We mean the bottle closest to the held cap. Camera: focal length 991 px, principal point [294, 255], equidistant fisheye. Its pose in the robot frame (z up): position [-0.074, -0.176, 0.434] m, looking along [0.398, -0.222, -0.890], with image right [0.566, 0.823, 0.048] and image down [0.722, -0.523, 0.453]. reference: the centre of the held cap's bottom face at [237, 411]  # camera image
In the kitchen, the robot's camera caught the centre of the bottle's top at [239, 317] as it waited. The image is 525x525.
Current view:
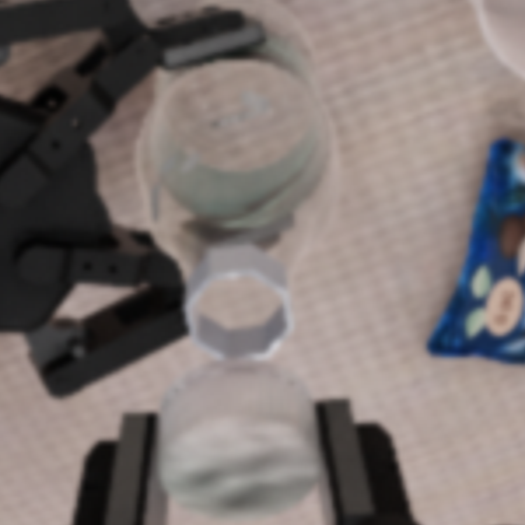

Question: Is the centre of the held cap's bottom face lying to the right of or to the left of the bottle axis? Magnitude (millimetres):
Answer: 0 mm

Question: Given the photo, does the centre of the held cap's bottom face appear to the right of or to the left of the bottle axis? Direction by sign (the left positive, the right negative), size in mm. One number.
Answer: 0

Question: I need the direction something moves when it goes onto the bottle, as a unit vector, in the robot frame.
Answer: [0.00, 0.00, -1.00]

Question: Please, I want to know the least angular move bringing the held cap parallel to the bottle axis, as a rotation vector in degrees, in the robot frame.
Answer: [-6, -11, 0]

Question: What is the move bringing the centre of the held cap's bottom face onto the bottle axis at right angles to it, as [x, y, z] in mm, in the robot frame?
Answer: [-0.2, 0.6, 0.0]

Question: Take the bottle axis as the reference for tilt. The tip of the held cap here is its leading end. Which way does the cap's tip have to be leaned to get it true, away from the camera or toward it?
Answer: Away

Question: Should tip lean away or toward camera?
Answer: away

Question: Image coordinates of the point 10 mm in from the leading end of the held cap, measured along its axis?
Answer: [238, 449]

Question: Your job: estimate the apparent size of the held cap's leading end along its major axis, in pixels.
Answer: 155

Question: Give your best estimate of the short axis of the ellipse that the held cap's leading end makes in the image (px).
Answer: 103

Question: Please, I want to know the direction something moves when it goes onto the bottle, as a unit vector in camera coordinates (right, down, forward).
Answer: [-0.05, -0.45, 0.89]

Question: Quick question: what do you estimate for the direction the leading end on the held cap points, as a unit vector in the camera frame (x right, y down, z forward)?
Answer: [-0.07, -0.63, 0.77]

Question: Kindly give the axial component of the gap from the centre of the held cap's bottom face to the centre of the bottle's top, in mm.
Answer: 37

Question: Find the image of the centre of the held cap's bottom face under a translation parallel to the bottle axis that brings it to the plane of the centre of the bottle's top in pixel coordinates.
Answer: [237, 319]
